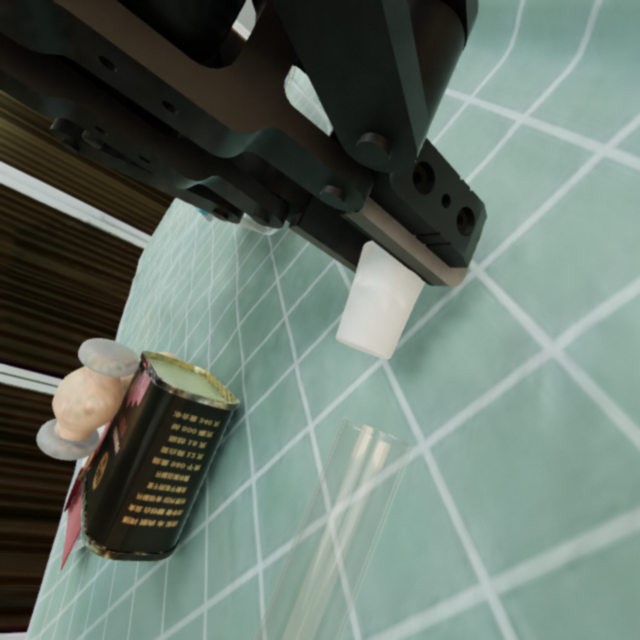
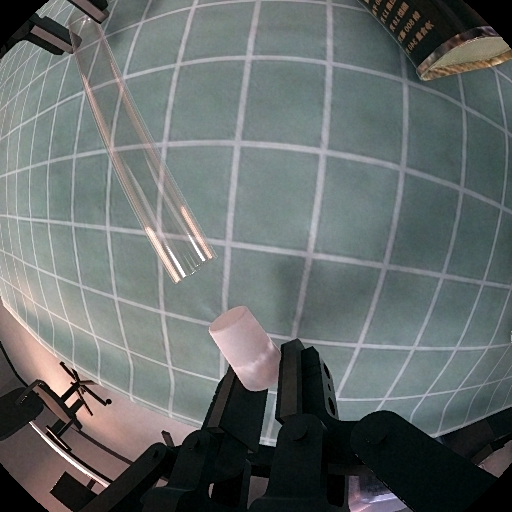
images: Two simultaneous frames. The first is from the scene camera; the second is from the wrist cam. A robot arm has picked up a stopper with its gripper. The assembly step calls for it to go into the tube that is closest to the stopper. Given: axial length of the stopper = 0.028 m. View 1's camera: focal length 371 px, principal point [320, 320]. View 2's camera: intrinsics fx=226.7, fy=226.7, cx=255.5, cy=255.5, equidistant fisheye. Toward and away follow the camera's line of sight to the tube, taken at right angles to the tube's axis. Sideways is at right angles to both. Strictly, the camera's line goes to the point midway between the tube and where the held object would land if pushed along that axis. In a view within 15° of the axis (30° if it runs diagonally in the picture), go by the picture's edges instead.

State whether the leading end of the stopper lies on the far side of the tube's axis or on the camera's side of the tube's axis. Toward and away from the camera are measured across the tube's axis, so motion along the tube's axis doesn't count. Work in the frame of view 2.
camera's side
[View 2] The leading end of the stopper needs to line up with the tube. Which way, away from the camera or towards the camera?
away
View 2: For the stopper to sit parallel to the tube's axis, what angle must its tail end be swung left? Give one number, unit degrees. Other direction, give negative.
0
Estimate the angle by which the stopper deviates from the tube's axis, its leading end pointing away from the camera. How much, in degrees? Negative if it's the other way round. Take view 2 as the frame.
+1
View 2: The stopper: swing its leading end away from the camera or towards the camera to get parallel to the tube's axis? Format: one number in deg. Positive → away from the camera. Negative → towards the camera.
-1
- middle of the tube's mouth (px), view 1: [377, 431]
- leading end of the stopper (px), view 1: [361, 349]
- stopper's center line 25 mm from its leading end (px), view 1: [393, 265]
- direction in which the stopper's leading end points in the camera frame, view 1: [-0.37, 0.92, -0.10]
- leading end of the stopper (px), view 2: [227, 318]
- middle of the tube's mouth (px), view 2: [195, 270]
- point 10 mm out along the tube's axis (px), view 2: [209, 291]
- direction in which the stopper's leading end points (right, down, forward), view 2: [-0.50, -0.86, -0.15]
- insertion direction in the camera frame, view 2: [-0.49, -0.86, -0.16]
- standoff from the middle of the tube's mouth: 18.7 mm
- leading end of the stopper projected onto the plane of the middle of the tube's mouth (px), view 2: [197, 272]
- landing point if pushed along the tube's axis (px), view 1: [335, 414]
